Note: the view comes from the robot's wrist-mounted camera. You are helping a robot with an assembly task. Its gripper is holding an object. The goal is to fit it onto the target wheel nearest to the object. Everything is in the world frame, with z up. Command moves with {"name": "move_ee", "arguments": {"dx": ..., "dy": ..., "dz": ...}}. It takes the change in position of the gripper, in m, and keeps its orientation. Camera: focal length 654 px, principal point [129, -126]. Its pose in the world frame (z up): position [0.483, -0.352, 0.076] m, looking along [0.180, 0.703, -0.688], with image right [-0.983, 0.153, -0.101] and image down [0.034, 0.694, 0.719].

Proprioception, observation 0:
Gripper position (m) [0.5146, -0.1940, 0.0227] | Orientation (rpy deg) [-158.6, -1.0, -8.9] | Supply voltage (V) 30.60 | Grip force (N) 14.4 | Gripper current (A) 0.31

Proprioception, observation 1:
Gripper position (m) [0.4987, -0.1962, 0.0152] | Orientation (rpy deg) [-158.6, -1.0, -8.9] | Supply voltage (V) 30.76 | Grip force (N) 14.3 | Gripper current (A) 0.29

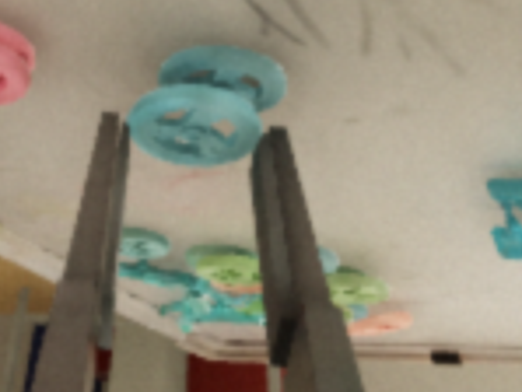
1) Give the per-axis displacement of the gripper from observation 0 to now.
[-0.0159, -0.0022, -0.0075]
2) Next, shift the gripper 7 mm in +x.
{"name": "move_ee", "arguments": {"dx": 0.0070, "dy": 0.0000, "dz": 0.0000}}
